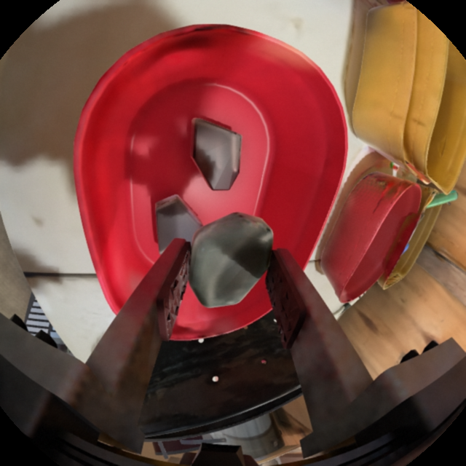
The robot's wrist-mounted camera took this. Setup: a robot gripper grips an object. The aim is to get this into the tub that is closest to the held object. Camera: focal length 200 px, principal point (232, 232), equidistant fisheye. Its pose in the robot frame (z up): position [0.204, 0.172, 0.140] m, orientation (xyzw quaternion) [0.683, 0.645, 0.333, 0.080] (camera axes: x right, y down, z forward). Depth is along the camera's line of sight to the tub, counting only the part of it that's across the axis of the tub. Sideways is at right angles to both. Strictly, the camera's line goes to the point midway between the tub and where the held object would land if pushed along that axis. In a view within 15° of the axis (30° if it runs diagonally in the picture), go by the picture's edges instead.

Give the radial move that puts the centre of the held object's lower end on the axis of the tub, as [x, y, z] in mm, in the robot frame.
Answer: [-0.7, 3.2, 0.0]
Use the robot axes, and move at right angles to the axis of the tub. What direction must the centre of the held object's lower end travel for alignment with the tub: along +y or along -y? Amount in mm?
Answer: +y, 3.2 mm
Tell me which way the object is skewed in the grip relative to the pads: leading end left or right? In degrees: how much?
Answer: left, 13°
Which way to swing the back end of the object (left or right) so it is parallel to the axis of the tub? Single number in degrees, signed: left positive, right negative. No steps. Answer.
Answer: -4
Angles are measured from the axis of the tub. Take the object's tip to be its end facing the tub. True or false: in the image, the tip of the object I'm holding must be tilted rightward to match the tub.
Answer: False
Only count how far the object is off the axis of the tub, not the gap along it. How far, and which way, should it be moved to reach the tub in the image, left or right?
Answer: 3.2 mm right
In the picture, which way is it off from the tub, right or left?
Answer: left
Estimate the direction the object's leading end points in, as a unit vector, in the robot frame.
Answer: [0.11, 0.13, -0.99]
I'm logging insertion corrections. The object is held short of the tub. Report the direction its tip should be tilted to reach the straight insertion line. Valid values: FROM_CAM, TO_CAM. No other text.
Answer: TO_CAM
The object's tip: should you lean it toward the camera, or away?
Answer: toward
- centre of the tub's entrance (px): (226, 242)
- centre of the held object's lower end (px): (225, 252)
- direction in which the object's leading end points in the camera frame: [-0.23, -0.46, 0.86]
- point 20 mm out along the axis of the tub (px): (242, 269)
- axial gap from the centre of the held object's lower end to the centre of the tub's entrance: 6.7 mm
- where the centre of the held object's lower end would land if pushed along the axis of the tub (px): (220, 244)
